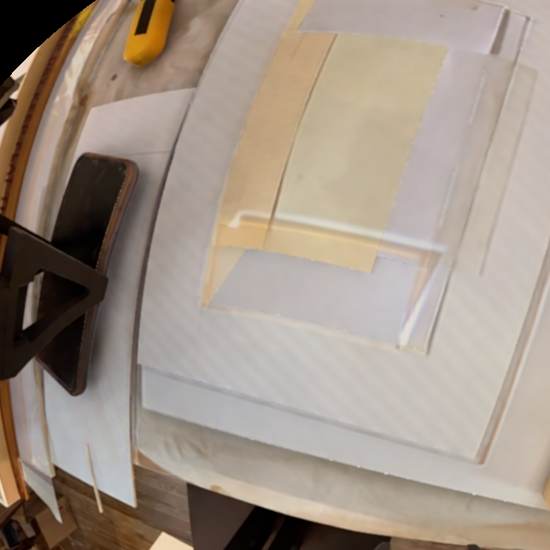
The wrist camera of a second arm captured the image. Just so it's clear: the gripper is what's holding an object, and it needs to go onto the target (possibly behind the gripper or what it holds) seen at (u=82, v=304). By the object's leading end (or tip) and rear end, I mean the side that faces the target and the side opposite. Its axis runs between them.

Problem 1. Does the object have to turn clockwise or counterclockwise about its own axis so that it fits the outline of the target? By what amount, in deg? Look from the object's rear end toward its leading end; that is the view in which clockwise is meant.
Counterclockwise, 11°
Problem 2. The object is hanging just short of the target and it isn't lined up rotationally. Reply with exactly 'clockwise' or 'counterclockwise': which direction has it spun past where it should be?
clockwise
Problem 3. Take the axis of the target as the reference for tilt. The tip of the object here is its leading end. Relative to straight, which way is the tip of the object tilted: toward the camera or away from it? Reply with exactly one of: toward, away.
toward
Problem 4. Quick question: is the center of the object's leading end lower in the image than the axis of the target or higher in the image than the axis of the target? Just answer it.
Higher
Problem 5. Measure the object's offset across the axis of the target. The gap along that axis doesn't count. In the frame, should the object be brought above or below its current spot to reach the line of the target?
Below
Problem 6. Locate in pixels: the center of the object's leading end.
(77, 272)
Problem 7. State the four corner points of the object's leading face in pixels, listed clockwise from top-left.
(89, 153), (146, 164), (87, 398), (41, 355)
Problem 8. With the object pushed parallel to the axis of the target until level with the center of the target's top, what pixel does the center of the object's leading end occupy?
(83, 271)
